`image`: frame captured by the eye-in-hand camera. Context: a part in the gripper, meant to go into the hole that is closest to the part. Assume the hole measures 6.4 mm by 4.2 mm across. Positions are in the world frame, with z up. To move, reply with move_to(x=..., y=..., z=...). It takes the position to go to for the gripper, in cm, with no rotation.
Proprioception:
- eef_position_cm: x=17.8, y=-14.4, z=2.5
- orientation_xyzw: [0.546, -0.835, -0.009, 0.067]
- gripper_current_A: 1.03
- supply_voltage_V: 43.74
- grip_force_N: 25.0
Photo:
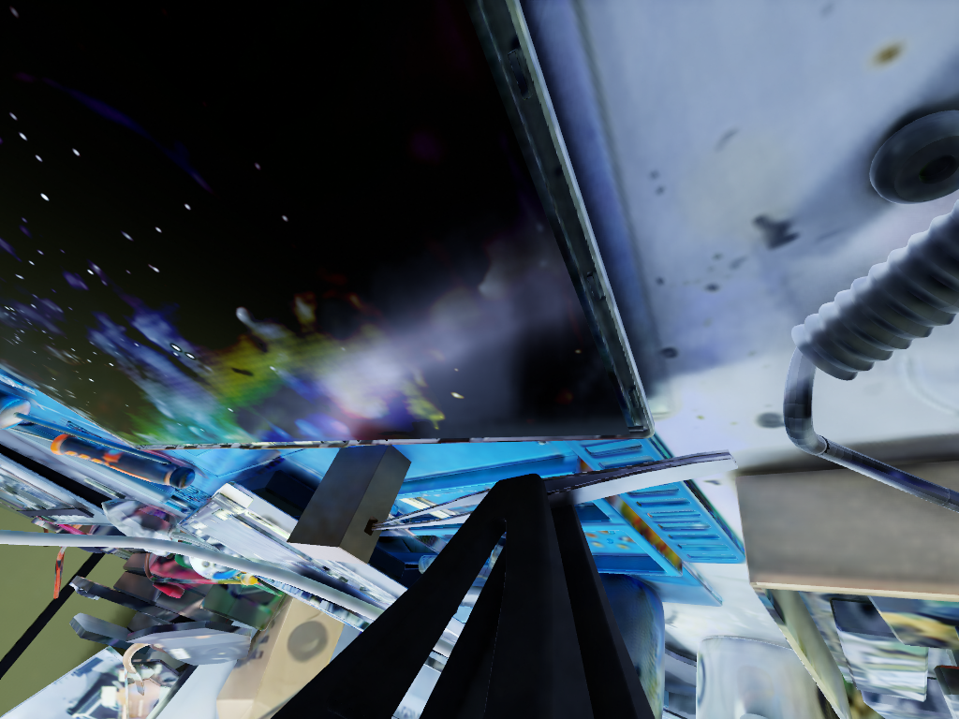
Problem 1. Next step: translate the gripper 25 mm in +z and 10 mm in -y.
move_to(x=17.8, y=-15.4, z=5.0)
